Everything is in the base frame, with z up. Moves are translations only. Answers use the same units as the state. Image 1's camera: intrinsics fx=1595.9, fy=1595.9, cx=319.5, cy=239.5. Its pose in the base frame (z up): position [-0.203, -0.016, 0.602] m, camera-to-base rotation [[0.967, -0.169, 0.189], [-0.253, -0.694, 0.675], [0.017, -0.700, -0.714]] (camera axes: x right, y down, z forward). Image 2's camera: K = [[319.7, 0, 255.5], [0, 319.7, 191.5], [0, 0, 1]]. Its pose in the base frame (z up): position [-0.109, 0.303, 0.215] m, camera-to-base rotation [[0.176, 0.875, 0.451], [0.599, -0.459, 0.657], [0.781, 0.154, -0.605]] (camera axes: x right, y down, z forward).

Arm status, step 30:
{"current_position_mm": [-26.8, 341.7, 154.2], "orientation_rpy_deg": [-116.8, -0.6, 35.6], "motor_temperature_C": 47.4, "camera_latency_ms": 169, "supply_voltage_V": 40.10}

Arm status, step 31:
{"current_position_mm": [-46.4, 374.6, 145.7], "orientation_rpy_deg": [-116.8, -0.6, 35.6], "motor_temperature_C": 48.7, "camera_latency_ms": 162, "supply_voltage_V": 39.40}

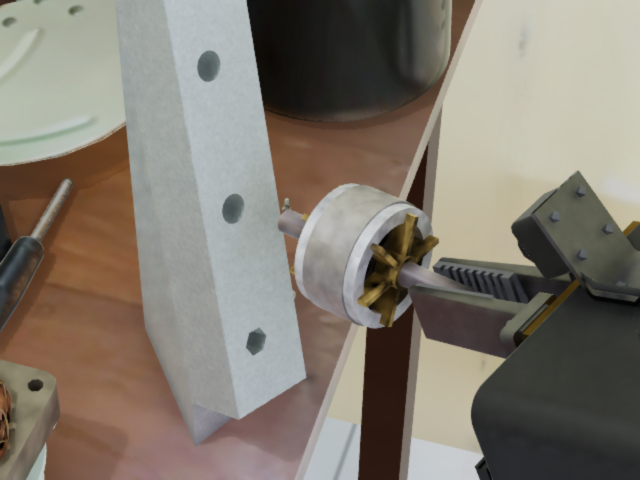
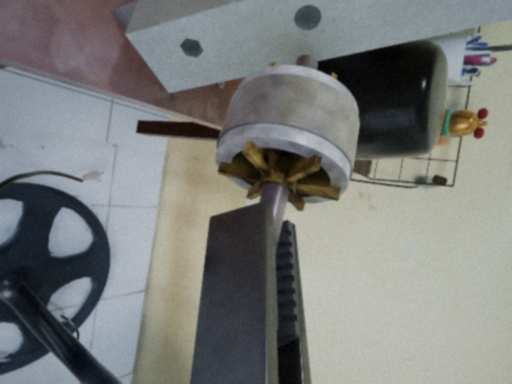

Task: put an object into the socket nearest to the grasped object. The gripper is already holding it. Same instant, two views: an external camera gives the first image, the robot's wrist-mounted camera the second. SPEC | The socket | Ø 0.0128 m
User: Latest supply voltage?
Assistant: 39.40 V

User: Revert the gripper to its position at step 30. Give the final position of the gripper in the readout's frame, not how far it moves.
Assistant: [-26.8, 341.7, 154.2]

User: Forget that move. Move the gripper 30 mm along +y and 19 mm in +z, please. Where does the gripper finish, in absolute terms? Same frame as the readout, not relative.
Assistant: [-46.4, 404.6, 164.7]
